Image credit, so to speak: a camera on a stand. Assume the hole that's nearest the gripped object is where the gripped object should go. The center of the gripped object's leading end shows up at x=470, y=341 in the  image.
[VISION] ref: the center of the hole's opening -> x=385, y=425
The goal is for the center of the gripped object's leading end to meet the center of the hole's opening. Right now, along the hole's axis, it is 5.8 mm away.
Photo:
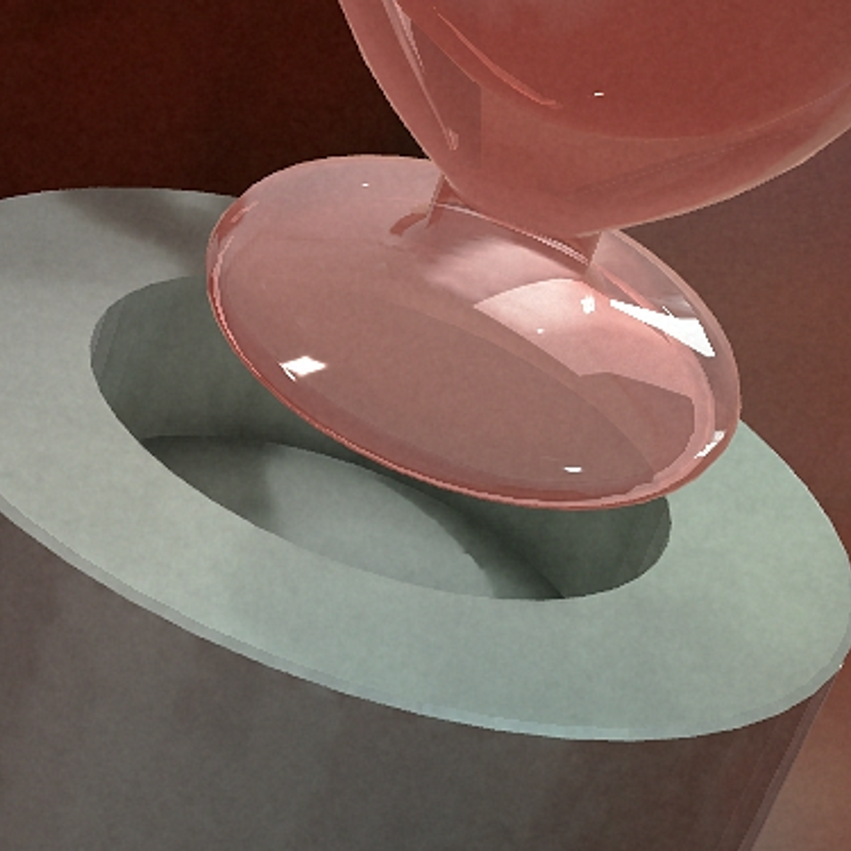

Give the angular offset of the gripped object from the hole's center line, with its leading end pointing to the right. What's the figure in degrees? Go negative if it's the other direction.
1
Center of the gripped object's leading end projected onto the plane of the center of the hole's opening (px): x=453, y=387
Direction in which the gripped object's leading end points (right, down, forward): [-0.28, 0.76, 0.59]
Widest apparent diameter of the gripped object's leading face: 549 px
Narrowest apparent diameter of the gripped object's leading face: 291 px
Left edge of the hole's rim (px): x=99, y=317
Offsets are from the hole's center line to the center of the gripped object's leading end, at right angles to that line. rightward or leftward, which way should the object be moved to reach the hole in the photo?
leftward
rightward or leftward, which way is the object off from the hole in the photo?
rightward
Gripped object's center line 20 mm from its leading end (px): x=526, y=186
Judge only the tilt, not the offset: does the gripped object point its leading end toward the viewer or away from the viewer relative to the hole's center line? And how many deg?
9° away
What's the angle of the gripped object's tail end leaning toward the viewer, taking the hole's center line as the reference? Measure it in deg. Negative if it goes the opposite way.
9
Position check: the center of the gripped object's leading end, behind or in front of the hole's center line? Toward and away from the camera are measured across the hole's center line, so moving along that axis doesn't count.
Behind
